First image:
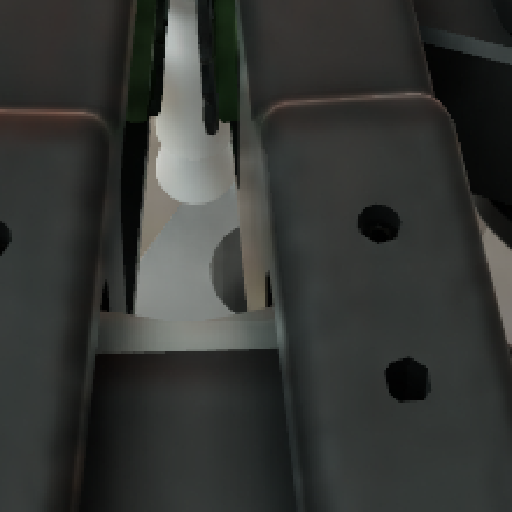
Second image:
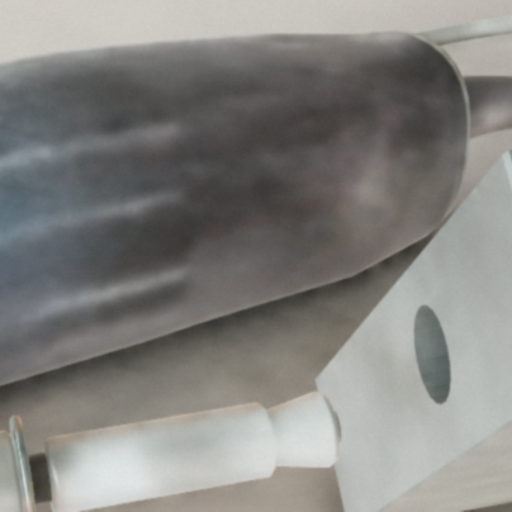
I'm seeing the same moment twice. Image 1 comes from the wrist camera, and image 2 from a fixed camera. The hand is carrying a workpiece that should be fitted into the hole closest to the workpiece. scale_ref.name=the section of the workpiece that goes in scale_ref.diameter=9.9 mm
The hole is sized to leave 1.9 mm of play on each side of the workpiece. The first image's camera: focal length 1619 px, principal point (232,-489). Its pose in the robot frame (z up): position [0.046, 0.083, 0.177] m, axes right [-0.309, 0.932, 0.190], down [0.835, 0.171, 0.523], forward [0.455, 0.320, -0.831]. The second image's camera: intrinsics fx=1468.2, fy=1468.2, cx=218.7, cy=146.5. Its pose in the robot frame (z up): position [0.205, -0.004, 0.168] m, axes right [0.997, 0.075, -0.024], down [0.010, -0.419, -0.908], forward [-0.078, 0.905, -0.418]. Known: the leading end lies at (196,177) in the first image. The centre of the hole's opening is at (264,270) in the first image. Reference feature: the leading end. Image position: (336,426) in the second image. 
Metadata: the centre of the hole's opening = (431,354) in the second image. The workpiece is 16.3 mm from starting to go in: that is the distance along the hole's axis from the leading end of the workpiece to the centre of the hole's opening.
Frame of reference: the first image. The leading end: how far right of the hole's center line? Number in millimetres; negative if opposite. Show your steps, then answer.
Leading end at (196,177), hole at (264,270)
Gap along the axis ≈ 16.3 mm
Pushed straight in, it lands at (197,257)
Its miss has a component of 66.3 px left
Scale that way ≈ 7.84 px/mm
Offset = 66.3 / 7.84 = 8.5 mm
Answer: -8.5
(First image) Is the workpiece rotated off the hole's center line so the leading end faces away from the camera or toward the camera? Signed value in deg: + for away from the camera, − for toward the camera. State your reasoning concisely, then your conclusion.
Leading end at (196,177)
20 mm back along its center line: (194,68)
If it were straight, that would be at (194,69)
The difference has a component of 0.7 px away from the camera
At about 7.1 px/mm, that's 0.7 / 7.1 = 0.1 mm
Its rear end leans asin(0.1 / 20) = 0° that way
Answer: 0
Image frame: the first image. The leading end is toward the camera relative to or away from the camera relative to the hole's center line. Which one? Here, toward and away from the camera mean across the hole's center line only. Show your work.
The first image: leading end at (196,177), hole at (264,270)
The second image: leading end at (336,426), hole at (431,354)
Let g be the gap along the axis, d the offset away from the first image's camera, and s the offset to the right in the first image
s ≈ -8.5 mm
In the first image it looks 10.0 mm out along the axis: 0.54 g + 0.84 d + 0.03 s = 10.0
In the second image it looks 13.9 mm out along the axis: 0.95 g + 0.23 d + 0.23 s = 13.9
Solving: g = 16.3 mm, d = 1.8 mm
Answer: Away
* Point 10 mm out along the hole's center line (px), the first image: (265,221)
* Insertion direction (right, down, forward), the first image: [0.00, 0.85, 0.53]
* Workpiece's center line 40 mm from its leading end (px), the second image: (31,479)
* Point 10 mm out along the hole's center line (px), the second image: (362,365)
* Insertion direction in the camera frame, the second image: [0.97, -0.12, 0.21]
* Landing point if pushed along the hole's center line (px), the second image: (452,406)
